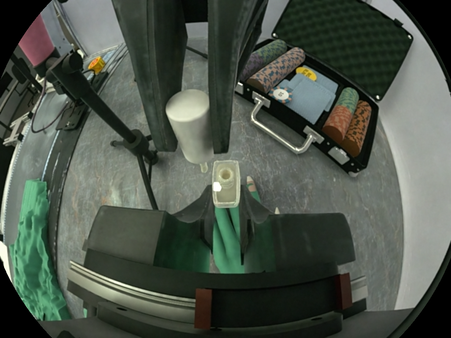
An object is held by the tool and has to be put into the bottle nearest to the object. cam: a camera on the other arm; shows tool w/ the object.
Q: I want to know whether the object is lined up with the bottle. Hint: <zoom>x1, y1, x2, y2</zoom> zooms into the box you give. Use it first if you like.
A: <zoom>140, 120, 240, 220</zoom>
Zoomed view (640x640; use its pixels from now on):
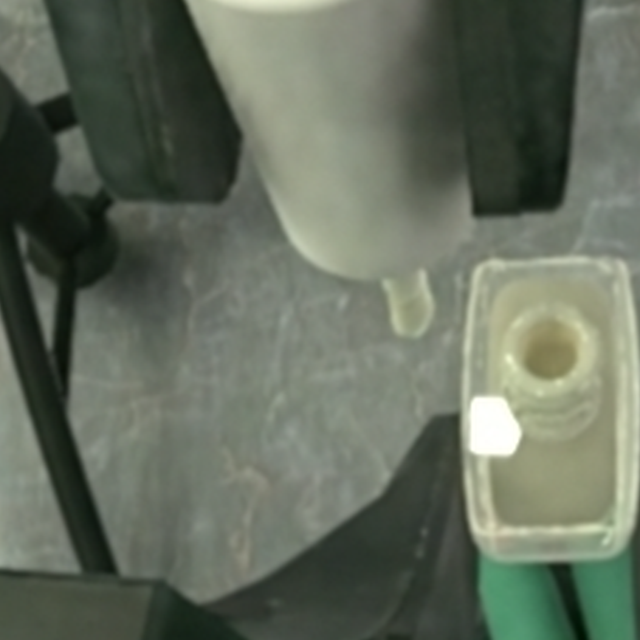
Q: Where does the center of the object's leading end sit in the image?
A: (416, 326)
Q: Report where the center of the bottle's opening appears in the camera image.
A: (550, 349)
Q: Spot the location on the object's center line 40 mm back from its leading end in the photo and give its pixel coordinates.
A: (354, 88)
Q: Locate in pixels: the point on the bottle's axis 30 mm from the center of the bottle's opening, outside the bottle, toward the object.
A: (540, 234)
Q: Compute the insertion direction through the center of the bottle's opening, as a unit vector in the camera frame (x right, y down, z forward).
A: [0.03, 0.34, 0.94]
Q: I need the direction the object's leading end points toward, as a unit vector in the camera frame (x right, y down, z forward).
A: [-0.01, 0.39, 0.92]
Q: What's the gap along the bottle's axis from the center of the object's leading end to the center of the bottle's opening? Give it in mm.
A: 11.5 mm
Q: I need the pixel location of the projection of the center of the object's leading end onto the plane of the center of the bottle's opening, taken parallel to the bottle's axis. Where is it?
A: (431, 361)
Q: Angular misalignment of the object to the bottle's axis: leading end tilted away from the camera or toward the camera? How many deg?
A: toward, 3°
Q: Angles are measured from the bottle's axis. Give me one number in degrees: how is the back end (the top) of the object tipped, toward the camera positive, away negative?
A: -3°
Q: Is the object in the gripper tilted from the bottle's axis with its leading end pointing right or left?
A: left
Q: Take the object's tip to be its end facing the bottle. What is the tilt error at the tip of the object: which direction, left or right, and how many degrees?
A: Left, 3°
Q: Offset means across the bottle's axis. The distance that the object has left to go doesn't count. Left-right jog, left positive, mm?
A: -12.7 mm
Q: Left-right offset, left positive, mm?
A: 12.7 mm
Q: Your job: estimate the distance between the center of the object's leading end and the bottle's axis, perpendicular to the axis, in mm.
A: 12.8 mm
